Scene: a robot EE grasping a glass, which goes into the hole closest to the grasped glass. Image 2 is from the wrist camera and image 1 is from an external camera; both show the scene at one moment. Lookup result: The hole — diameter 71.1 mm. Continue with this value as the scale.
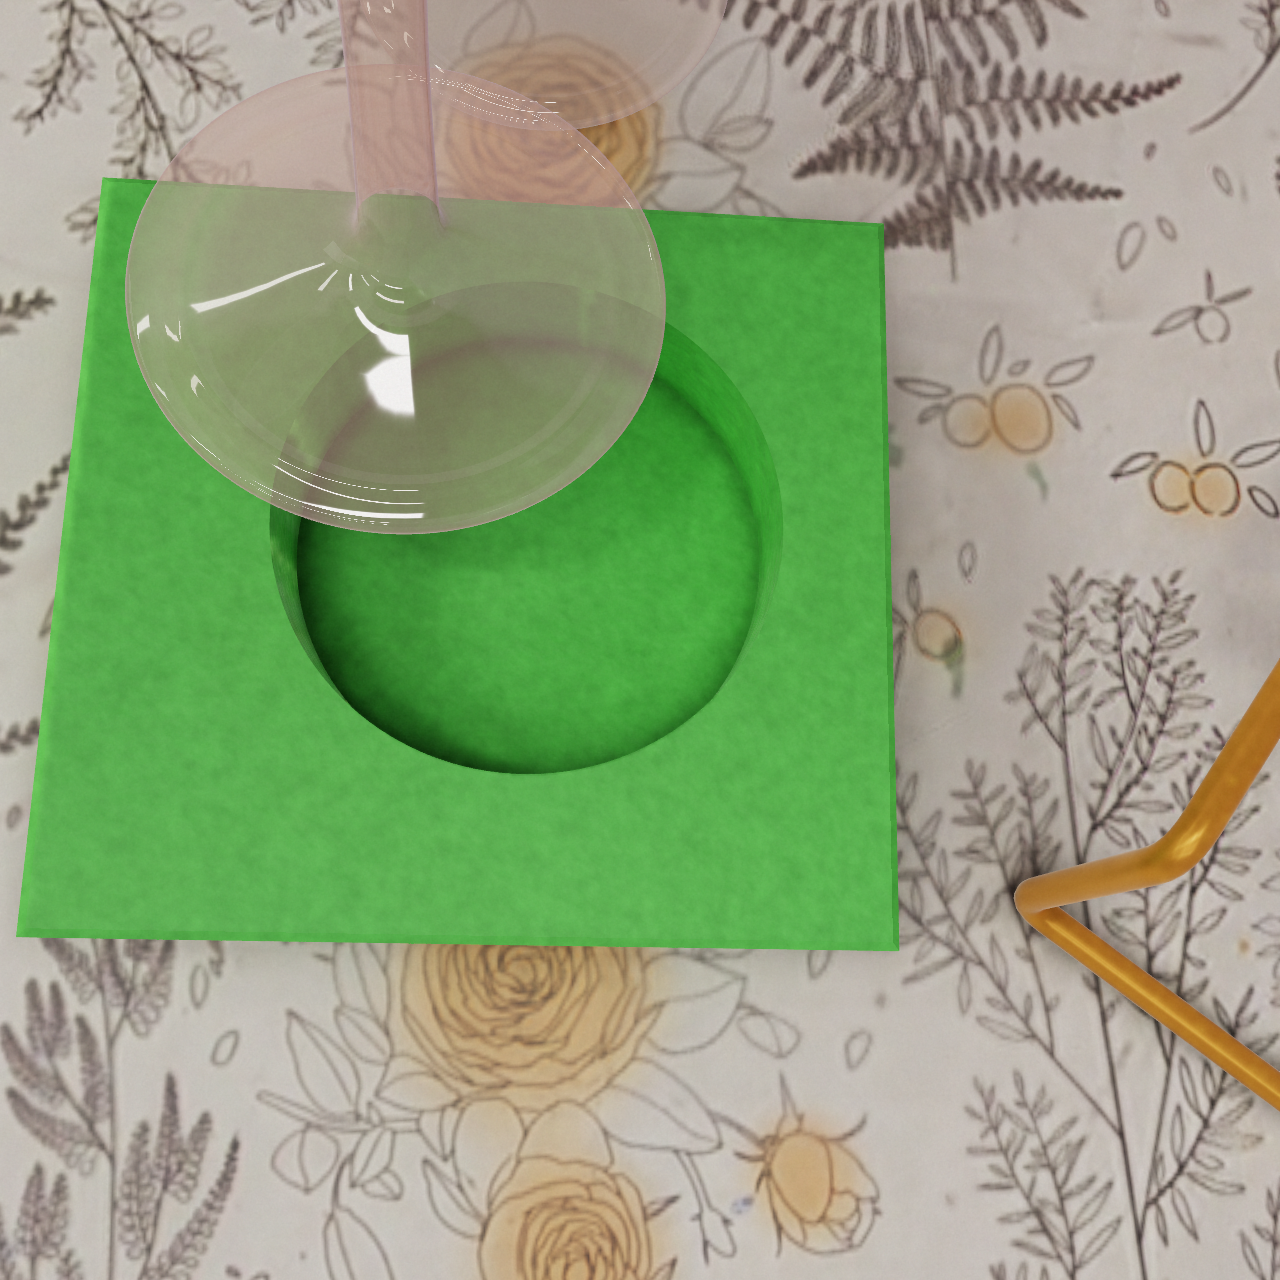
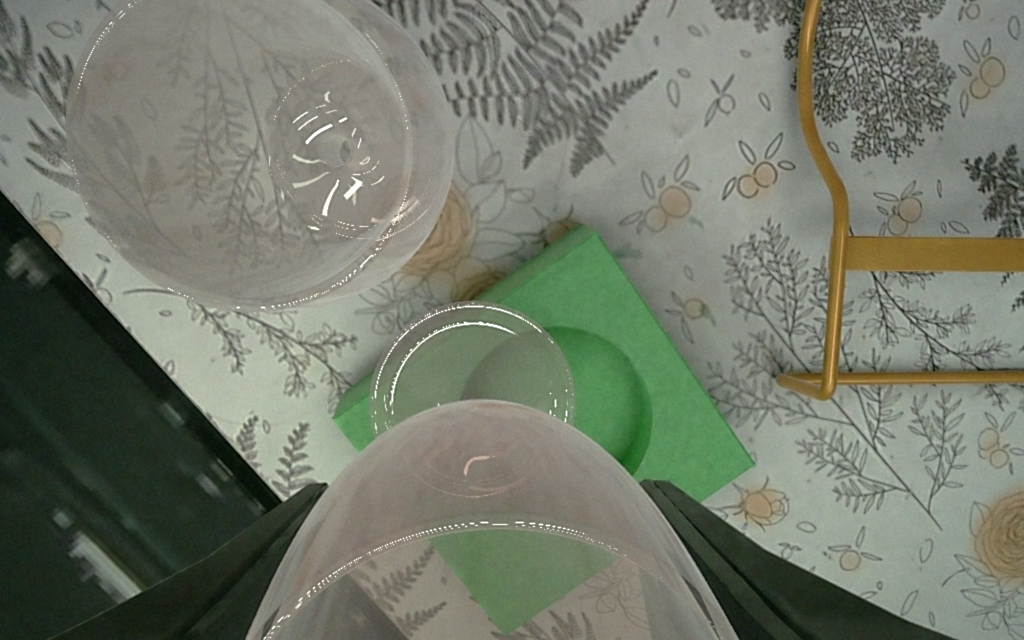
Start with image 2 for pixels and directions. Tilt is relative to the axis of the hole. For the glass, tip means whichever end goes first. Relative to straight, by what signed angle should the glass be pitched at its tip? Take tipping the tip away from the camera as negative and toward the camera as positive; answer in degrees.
+7°
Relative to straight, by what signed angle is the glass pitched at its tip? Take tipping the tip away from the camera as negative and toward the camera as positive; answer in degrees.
-7°
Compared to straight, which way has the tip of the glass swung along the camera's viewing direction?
Away from the camera
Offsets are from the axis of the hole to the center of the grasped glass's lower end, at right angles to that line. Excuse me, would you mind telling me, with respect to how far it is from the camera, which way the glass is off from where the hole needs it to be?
Too near the camera
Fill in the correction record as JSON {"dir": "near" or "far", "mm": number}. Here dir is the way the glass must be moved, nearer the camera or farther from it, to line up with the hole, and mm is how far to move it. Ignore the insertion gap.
{"dir": "far", "mm": 18}
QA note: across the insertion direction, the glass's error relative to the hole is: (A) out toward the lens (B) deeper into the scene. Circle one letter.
A
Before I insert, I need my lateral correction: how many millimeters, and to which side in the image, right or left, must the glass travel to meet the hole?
26 mm, right
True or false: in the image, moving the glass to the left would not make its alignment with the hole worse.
False
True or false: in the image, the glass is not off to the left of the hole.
False
